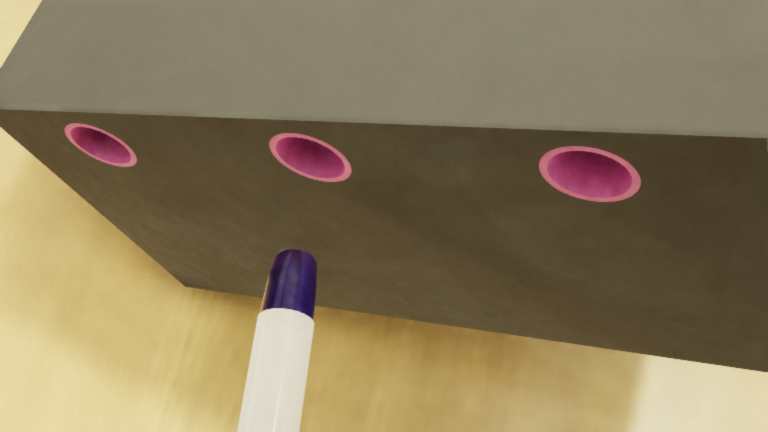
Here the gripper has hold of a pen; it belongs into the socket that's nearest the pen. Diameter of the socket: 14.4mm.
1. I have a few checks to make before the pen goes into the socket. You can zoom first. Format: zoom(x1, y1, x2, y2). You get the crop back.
zoom(140, 40, 530, 430)
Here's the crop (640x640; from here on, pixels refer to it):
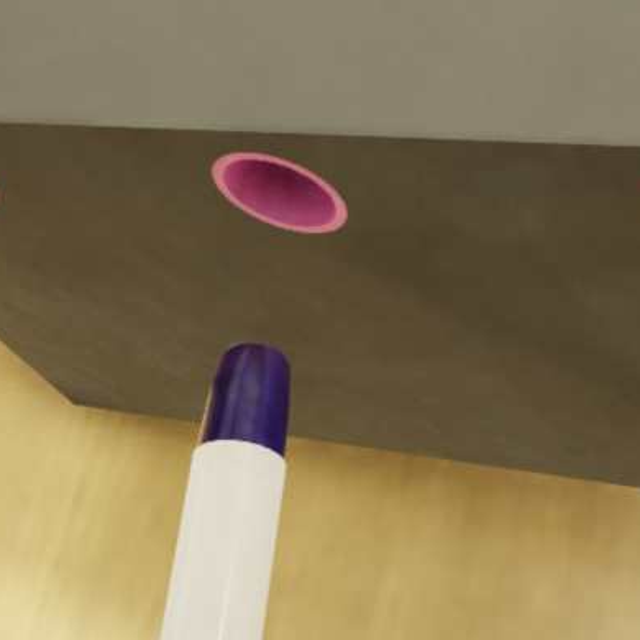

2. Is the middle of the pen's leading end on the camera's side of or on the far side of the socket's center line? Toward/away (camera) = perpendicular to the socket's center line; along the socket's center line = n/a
far side

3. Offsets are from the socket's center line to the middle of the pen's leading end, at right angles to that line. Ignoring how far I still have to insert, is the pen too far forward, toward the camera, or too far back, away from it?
It's too far back.

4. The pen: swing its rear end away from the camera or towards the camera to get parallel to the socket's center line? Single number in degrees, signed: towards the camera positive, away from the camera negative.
-9

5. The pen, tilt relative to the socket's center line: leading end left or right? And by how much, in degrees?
10° left
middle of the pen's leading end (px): (257, 349)
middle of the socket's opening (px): (279, 194)
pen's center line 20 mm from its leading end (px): (231, 507)
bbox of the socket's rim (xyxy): [222, 159, 336, 226]
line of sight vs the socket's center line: 63°
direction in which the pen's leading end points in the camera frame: [0.09, -0.84, 0.53]
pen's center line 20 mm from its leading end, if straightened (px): (195, 506)
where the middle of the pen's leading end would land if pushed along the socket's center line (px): (309, 216)
